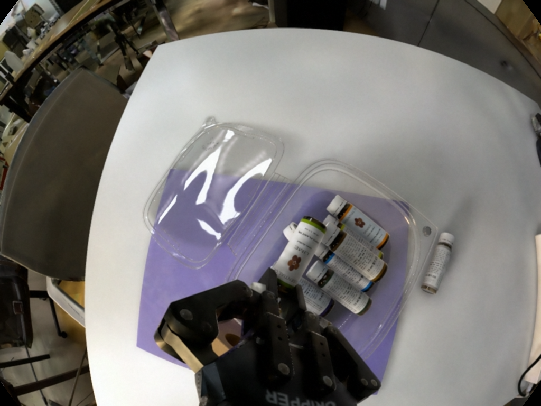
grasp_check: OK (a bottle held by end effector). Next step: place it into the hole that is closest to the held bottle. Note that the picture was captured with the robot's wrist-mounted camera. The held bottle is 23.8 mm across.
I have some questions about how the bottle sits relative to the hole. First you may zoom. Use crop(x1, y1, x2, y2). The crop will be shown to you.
crop(140, 160, 380, 400)
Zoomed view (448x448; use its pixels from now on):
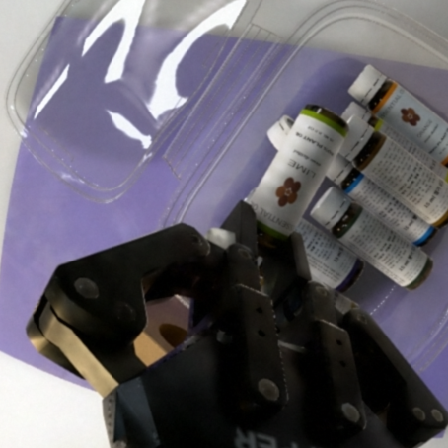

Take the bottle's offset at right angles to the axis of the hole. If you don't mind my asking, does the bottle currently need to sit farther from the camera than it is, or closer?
farther

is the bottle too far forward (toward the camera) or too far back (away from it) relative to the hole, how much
too far forward, 3 mm
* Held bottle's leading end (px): (251, 248)
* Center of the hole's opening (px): (184, 341)
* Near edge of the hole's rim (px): (177, 350)
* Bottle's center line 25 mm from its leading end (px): (279, 201)
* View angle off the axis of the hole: 67°
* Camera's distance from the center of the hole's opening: 20.8 cm
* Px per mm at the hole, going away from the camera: 0.8
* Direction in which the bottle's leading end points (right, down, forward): [-0.51, 0.84, -0.18]
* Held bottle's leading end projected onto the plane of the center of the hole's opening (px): (185, 344)
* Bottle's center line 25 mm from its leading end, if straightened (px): (281, 202)
